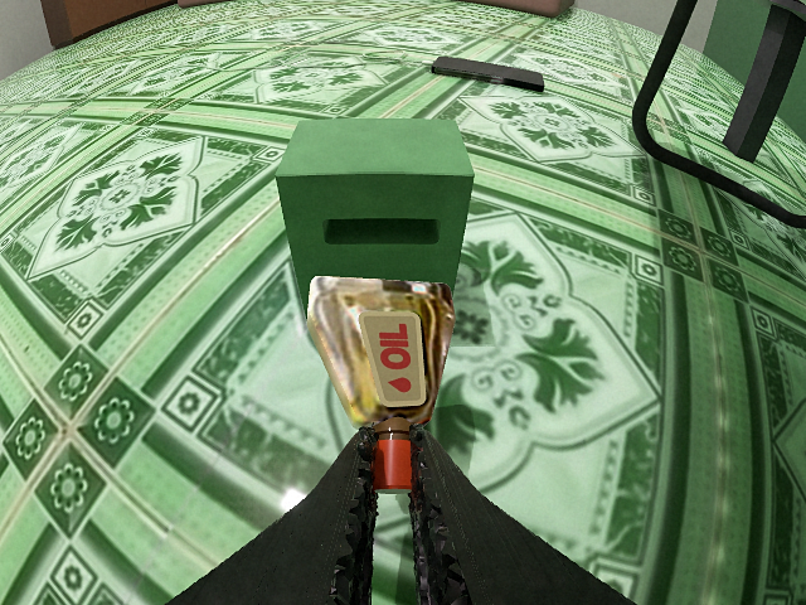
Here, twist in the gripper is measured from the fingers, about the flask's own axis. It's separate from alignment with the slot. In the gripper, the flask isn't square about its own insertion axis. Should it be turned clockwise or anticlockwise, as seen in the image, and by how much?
anticlockwise, 12°

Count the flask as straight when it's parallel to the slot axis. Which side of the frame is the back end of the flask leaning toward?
Right

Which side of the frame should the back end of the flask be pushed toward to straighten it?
Left

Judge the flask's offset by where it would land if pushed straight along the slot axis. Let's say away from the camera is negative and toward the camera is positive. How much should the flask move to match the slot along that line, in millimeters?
-7.9 mm

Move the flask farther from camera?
Yes

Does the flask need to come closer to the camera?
No.

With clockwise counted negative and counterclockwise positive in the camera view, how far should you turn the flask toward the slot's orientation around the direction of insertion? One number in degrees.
+11°

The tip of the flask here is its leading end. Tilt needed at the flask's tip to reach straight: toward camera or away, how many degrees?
Away, 7°

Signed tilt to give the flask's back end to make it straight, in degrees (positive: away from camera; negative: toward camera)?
-7°
